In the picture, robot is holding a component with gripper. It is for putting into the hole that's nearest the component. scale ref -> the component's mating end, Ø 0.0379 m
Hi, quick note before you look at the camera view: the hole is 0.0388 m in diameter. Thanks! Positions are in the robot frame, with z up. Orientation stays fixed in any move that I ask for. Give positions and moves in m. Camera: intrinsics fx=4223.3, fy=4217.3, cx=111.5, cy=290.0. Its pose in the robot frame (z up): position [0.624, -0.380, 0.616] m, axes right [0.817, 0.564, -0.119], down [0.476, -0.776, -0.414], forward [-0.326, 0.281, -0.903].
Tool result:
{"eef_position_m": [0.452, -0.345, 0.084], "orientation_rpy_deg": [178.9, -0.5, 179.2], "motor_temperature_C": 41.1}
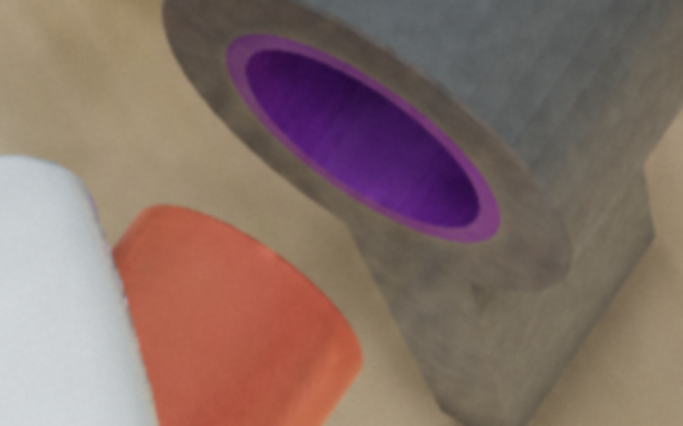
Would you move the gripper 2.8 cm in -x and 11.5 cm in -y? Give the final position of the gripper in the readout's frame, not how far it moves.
[0.424, -0.460, 0.084]
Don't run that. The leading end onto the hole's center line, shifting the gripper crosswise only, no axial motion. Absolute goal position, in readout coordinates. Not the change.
[0.452, -0.345, 0.084]
